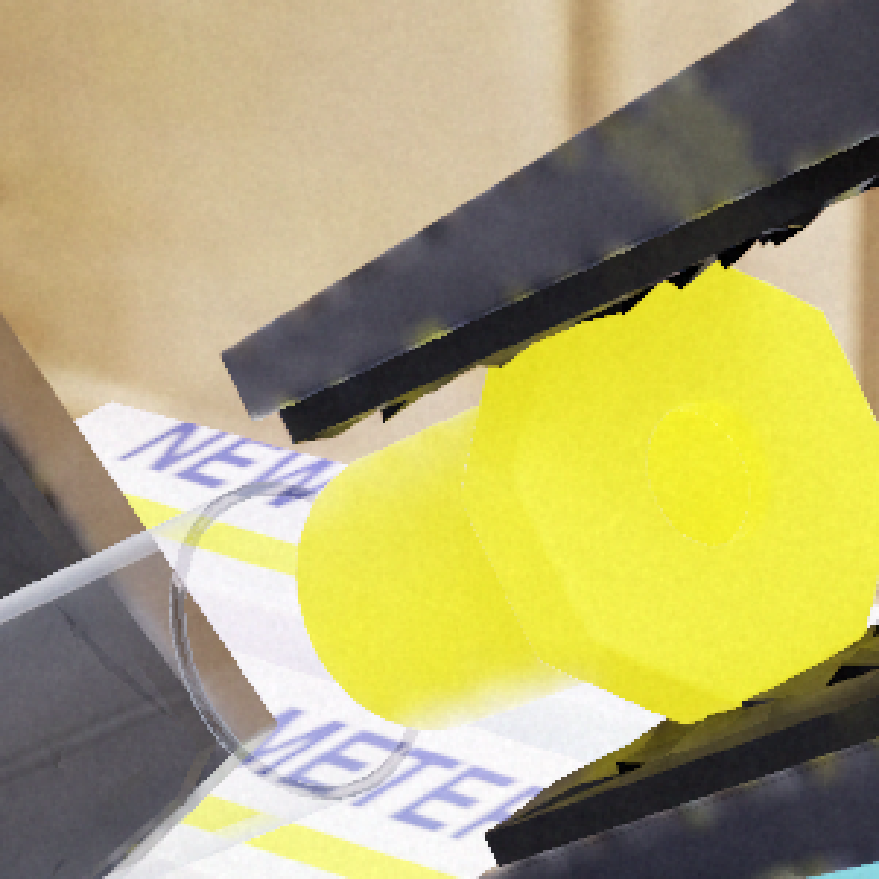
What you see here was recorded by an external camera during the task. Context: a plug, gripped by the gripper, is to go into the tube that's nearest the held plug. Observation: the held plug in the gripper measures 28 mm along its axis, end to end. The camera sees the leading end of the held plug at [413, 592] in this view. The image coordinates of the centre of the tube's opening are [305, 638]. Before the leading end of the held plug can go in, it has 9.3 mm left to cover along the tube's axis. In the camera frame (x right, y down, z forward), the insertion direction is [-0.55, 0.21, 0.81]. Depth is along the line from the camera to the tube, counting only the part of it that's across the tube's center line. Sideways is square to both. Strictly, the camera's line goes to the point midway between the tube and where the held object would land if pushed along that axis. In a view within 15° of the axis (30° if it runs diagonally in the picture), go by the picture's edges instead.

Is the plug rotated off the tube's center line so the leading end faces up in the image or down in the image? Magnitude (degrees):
1.1 deg up

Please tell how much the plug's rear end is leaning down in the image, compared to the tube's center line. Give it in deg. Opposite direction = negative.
1.1

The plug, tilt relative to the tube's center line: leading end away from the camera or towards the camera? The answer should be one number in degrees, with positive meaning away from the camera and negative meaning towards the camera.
9.0

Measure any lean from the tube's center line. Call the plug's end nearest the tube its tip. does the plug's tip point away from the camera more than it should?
yes
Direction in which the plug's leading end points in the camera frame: [-0.44, 0.14, 0.89]
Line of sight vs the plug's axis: 35.8 deg
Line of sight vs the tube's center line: 43.9 deg
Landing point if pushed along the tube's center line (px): [305, 639]
